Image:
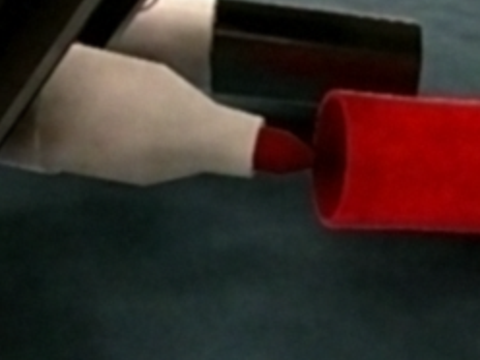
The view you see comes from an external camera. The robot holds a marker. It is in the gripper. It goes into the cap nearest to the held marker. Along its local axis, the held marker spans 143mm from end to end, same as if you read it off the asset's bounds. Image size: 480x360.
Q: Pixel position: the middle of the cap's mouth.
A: (328, 158)

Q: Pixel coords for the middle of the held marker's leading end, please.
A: (313, 160)

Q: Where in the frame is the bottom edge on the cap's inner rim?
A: (326, 218)

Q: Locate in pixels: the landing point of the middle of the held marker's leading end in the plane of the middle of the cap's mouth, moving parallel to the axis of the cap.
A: (328, 161)

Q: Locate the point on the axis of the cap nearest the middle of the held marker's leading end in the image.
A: (313, 157)

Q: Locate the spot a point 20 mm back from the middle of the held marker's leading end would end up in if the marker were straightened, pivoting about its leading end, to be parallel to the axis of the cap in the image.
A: (111, 149)

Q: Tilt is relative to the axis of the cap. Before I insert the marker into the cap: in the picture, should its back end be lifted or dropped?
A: Dropped

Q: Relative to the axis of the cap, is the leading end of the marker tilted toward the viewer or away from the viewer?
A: toward

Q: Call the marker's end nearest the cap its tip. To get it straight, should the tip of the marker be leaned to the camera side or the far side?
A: Lean it 18.5° to the far side.
